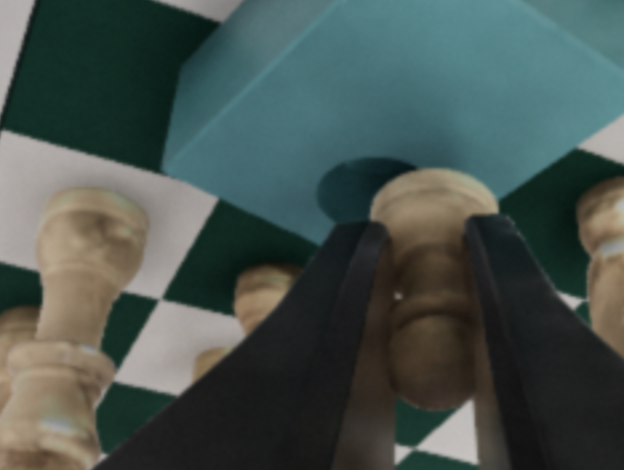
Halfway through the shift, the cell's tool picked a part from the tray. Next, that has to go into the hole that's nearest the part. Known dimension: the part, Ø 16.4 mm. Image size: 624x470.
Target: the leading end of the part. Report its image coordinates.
(434, 214)
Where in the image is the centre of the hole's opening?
(376, 196)
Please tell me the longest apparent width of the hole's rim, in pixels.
122
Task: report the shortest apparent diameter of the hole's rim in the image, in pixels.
75
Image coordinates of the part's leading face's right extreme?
(499, 215)
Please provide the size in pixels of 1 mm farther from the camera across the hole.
4.4
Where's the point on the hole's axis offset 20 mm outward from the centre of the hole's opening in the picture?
(373, 318)
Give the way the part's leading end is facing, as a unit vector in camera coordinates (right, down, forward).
[0.01, -0.66, 0.75]
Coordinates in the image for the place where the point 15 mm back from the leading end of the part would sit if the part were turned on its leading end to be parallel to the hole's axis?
(436, 315)
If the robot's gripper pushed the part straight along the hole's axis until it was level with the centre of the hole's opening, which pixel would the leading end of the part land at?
(433, 151)
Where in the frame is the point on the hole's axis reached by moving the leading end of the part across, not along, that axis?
(375, 258)
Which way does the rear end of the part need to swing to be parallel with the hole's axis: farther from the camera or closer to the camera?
farther
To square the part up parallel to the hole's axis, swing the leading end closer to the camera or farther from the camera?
closer
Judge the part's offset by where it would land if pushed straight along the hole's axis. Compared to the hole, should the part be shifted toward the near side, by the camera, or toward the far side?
Toward the far side, 10 mm.
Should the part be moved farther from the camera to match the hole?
Yes
